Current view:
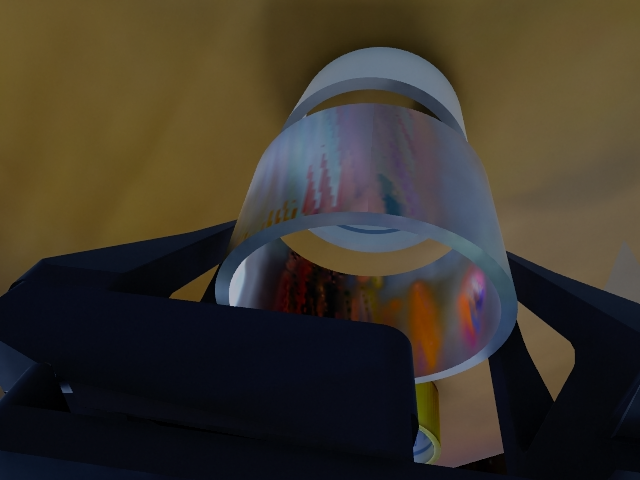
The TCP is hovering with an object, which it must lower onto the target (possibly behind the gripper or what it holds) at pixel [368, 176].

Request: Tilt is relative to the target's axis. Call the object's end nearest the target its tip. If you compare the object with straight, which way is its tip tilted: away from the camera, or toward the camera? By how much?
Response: Toward the camera, 8 degrees
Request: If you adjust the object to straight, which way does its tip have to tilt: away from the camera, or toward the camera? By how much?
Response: Away from the camera, 8 degrees
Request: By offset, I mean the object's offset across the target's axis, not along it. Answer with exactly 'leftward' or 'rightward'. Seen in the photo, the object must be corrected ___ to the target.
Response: leftward
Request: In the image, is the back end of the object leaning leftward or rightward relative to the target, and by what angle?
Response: Rightward, 4°
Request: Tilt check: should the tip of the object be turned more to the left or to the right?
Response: right
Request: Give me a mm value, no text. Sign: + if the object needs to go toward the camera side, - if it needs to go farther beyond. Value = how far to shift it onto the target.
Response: -6.4
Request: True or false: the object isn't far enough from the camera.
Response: True
